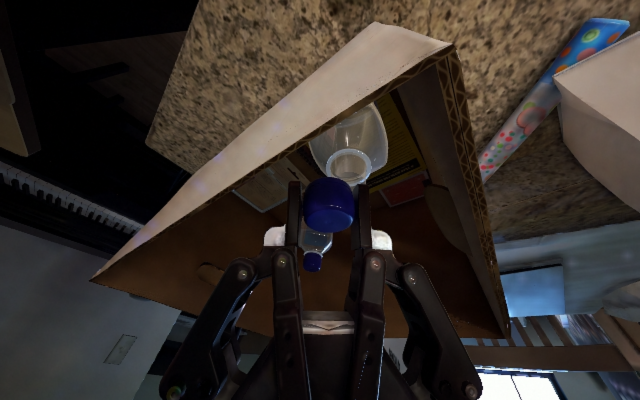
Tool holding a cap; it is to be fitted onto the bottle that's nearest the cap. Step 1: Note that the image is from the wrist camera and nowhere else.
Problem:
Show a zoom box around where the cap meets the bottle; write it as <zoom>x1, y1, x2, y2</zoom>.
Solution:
<zoom>260, 120, 380, 240</zoom>
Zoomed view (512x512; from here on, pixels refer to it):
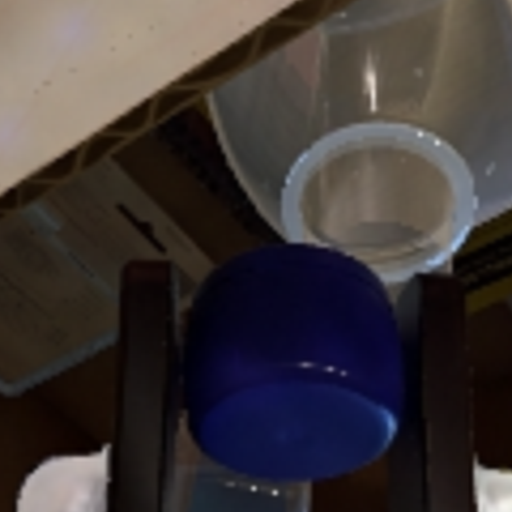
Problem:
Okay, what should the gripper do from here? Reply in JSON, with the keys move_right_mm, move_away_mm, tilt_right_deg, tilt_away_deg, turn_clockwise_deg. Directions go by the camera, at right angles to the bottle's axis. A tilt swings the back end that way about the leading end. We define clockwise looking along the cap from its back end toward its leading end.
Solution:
{"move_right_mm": 13.0, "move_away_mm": -0.2, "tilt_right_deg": -6, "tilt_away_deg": -6, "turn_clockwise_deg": 0}
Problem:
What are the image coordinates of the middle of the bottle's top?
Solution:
(376, 281)
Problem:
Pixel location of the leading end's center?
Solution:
(290, 311)
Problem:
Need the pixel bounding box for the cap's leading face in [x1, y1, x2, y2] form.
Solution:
[190, 239, 390, 369]
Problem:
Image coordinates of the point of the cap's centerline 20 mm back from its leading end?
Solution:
(293, 422)
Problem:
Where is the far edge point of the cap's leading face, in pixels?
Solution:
(290, 370)
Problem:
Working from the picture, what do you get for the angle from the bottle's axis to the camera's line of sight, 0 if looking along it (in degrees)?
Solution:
41 deg
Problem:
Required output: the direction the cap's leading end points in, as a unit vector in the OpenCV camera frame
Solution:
[0.00, -0.78, 0.62]
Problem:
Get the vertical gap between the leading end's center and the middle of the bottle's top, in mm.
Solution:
7.5 mm
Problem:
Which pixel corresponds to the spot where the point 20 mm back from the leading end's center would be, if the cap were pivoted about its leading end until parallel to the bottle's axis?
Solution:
(279, 413)
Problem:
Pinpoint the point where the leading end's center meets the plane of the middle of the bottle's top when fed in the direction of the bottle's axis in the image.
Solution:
(294, 278)
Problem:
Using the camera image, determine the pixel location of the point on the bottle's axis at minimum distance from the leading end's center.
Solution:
(376, 314)
